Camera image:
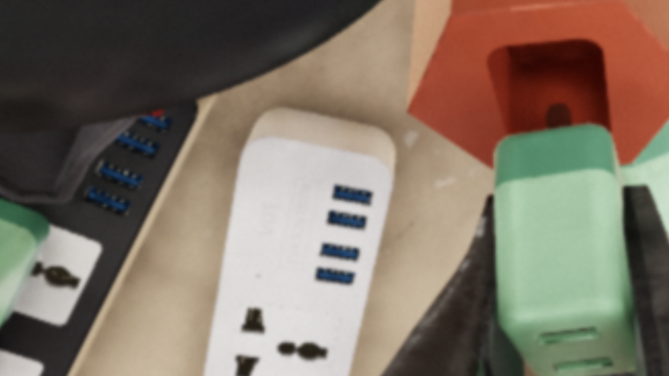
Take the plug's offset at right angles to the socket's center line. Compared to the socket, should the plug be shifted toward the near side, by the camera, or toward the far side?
Toward the near side, 3.4 mm.
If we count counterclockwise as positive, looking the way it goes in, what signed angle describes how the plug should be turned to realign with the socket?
-4.9°
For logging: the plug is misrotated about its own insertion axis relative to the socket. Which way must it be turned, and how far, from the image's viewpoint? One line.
clockwise 4.9 degrees
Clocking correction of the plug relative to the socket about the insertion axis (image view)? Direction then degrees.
CW 4.9 deg
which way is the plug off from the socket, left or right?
right
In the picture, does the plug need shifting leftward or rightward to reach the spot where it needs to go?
It needs shifting leftward.
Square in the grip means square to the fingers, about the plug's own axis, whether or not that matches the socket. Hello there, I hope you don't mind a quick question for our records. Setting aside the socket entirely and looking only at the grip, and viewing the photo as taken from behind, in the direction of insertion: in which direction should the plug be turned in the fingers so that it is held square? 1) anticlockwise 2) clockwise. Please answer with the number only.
2
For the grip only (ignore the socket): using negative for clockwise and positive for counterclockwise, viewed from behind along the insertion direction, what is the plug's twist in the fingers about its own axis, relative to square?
5.2°
